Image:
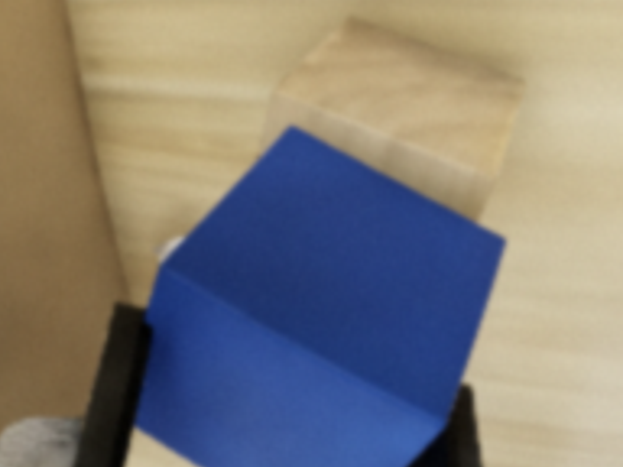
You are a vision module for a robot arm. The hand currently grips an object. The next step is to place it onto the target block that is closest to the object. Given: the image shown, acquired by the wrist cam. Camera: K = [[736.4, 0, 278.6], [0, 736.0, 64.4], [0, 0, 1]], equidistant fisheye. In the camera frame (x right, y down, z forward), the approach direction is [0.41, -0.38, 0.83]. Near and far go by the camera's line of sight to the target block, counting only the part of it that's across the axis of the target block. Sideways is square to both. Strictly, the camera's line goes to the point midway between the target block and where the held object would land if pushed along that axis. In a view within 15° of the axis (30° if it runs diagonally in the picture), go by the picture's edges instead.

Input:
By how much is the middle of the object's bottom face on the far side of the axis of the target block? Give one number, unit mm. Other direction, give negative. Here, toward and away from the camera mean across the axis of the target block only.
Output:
+5

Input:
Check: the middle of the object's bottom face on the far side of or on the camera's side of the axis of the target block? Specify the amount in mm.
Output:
5 mm to the far side

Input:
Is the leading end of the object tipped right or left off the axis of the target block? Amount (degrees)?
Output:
0 degrees

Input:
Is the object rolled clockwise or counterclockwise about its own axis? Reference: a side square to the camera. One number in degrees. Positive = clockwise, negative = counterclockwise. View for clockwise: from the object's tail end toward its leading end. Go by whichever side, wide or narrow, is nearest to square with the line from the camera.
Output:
-1

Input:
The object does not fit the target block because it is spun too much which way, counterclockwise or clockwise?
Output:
clockwise

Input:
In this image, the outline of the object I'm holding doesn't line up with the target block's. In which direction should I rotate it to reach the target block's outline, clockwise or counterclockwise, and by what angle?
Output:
Counterclockwise, 7°.
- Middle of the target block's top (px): (351, 225)
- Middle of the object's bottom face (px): (356, 261)
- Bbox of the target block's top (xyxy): [234, 88, 497, 343]
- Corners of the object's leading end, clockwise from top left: (291, 121), (509, 237), (409, 376), (230, 276)
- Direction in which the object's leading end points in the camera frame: [0.42, -0.38, 0.83]
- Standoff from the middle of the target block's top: 5 mm
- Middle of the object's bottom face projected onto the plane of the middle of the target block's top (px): (362, 249)
